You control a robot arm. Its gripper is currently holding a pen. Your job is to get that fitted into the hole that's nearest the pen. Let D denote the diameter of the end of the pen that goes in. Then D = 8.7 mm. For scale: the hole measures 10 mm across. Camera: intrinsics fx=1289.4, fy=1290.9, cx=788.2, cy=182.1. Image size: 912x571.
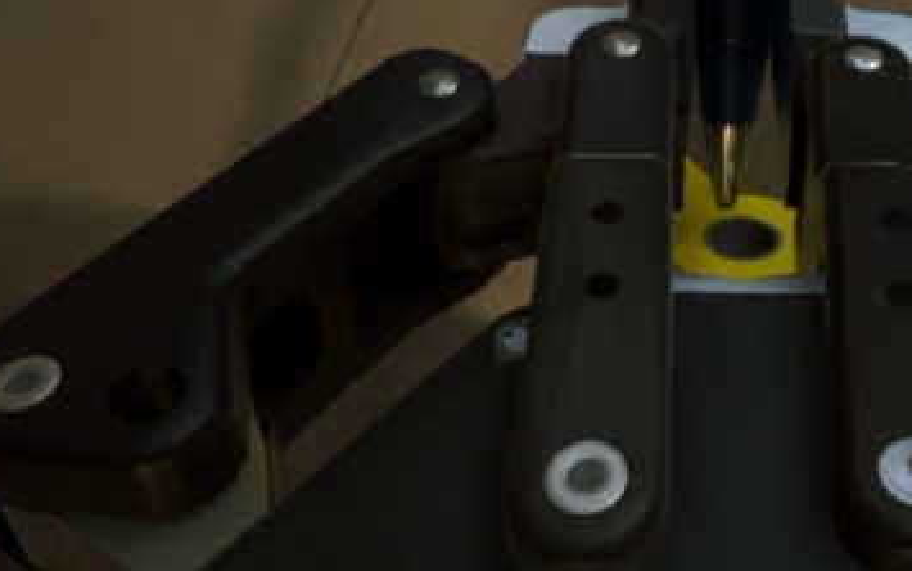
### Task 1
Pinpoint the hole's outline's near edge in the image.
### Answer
(741, 258)
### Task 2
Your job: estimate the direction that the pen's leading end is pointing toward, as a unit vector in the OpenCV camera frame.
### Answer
[-0.06, 0.88, 0.47]
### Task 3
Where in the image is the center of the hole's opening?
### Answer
(742, 238)
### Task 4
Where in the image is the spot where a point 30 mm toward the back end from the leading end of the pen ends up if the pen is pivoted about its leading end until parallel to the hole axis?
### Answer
(734, 20)
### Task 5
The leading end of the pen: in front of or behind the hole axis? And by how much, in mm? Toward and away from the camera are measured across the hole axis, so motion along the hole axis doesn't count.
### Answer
behind, 3.8 mm
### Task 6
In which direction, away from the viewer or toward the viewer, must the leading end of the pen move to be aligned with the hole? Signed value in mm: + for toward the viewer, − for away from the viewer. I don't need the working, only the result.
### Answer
3.8
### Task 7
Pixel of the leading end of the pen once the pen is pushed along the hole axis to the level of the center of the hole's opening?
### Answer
(724, 222)
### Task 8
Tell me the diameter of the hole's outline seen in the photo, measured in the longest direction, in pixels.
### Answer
68 px
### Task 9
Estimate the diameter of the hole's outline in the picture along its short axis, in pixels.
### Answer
38 px
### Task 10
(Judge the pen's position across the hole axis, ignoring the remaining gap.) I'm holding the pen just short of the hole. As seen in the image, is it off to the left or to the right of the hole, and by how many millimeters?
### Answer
To the left, 2.8 mm
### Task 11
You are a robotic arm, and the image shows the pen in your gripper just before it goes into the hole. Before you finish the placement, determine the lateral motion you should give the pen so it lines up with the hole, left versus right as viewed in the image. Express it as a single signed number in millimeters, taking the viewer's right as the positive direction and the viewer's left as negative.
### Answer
+2.8 mm
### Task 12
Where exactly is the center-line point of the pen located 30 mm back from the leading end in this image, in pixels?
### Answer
(732, 14)
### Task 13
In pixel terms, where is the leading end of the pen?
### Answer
(725, 205)
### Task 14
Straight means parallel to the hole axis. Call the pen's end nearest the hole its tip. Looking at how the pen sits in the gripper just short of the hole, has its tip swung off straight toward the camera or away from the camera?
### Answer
Its tip has swung 3° toward the camera.
